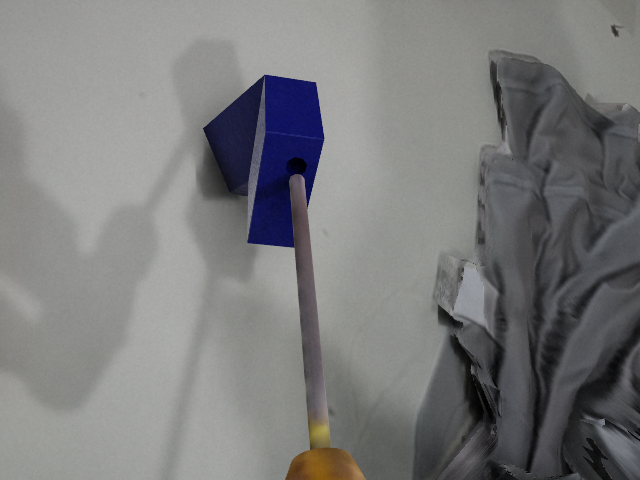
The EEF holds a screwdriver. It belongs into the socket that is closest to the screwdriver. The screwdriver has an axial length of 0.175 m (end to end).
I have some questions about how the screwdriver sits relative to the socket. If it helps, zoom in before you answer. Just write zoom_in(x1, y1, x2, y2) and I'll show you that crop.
zoom_in(250, 140, 360, 250)
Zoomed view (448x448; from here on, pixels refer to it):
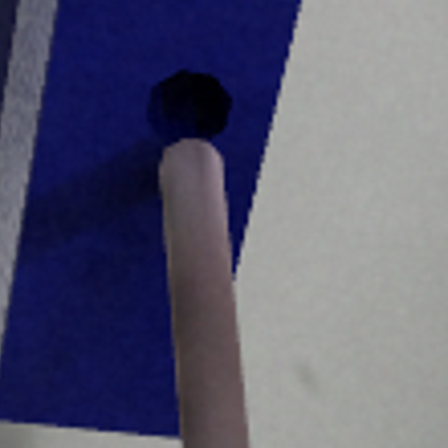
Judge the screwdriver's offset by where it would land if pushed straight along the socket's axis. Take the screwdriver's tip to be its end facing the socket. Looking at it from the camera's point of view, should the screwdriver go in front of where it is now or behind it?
front
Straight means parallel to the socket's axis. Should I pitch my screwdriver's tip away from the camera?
Yes.
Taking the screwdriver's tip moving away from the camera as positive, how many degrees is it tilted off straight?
-6°
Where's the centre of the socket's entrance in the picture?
[189, 108]
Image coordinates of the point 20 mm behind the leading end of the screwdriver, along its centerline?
[206, 355]
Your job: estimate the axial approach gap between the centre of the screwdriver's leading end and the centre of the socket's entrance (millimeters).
2.4 mm
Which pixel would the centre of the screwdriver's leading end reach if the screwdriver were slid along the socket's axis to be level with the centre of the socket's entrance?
[189, 143]
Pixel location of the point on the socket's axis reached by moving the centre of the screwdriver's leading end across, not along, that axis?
[190, 127]
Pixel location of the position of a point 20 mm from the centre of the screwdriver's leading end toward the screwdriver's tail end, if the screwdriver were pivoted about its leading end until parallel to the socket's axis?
[203, 334]
